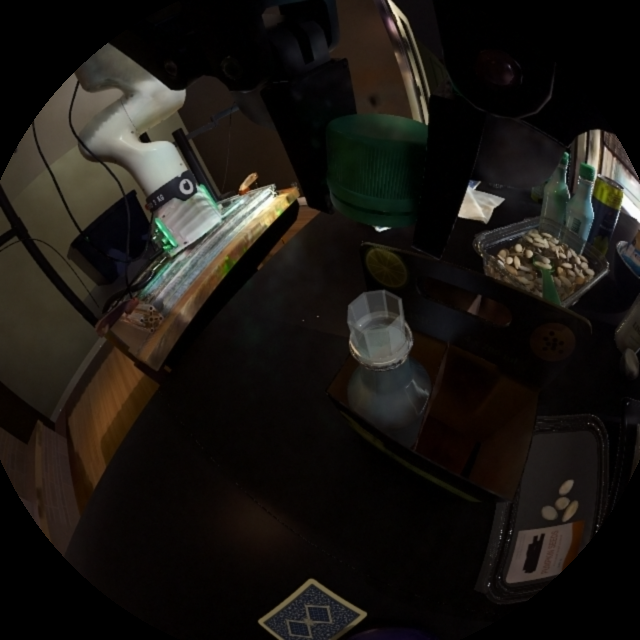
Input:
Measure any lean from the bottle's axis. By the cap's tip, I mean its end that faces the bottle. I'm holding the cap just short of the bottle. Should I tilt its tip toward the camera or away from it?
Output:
Toward the camera.

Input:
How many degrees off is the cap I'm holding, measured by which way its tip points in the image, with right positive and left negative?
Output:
-13.5°

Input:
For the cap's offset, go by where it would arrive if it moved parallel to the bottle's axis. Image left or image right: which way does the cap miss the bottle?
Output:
Image right

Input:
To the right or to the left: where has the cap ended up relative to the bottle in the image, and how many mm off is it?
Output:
To the right, 7.9 mm

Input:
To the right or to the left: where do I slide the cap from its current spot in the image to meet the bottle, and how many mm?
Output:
To the left, 7.9 mm

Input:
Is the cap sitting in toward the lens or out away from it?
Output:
out

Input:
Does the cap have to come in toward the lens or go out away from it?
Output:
in
